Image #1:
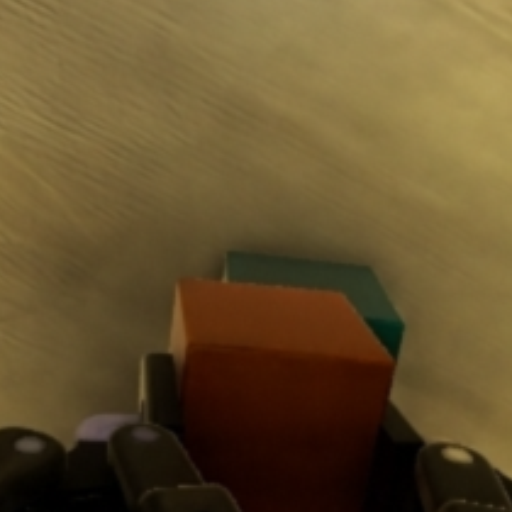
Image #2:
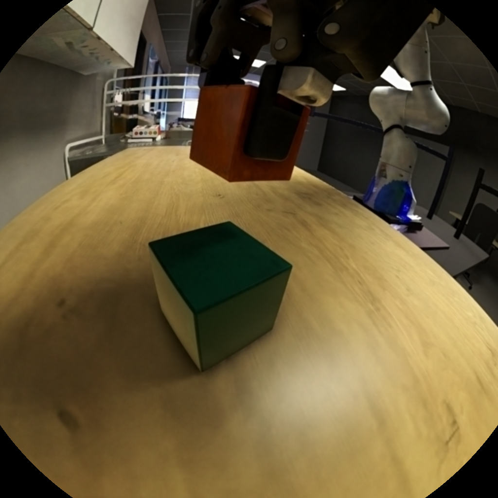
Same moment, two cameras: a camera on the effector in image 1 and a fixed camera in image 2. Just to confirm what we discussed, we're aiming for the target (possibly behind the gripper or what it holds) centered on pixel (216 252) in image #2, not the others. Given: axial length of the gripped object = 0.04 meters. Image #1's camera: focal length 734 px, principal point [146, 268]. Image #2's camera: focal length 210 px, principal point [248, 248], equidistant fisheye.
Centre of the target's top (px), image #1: [302, 392]
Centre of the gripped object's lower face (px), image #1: [249, 359]
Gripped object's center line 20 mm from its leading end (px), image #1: [261, 397]
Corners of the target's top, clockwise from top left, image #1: [227, 302], [407, 323], [372, 476], [206, 455]
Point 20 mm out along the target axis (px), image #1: [310, 428]
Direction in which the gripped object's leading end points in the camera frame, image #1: [0.00, -0.29, 0.96]
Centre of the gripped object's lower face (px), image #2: [238, 168]
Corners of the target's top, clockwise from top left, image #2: [146, 241], [230, 220], [294, 264], [194, 313]
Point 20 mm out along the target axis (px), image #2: [219, 211]
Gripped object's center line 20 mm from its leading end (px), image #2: [246, 131]
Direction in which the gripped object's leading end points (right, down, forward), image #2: [-0.21, 0.80, 0.57]
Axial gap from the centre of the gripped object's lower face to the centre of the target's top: 32.3 mm
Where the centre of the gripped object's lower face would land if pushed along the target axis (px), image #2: [232, 224]
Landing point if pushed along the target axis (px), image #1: [244, 309]

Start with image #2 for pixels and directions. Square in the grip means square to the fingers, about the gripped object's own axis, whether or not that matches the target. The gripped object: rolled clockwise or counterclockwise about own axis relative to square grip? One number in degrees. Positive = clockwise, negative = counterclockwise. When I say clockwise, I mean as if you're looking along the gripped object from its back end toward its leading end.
1

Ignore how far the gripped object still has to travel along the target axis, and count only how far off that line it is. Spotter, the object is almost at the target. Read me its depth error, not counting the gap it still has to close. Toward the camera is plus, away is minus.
-30.2 mm

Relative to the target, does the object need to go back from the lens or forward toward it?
Forward toward the lens, 30.2 mm.

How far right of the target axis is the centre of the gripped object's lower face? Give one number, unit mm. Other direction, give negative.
6.7

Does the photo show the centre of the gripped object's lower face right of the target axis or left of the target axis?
Right

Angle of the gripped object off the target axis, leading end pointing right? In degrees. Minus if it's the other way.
-5

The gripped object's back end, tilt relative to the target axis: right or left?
Right

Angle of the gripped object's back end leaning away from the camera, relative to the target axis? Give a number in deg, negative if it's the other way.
-3

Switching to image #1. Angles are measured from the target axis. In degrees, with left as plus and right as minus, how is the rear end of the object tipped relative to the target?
-5°
